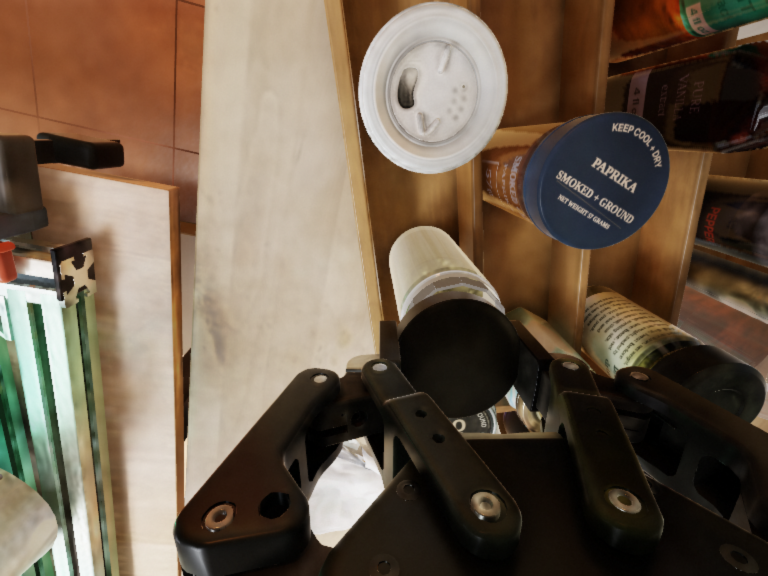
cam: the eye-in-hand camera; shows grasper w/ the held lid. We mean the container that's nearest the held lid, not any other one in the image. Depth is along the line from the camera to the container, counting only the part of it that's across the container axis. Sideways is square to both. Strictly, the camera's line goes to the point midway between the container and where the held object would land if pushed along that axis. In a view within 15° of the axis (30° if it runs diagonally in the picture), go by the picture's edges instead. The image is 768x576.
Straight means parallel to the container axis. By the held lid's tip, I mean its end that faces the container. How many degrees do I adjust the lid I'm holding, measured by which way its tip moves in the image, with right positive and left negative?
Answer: 3°
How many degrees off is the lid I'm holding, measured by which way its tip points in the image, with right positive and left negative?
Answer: -3°
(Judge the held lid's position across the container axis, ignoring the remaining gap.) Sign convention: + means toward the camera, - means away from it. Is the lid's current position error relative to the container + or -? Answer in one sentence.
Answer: The error is -.
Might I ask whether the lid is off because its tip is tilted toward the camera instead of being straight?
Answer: No
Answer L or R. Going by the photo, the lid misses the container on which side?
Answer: L
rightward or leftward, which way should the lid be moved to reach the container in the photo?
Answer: rightward
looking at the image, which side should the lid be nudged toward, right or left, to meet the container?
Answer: right
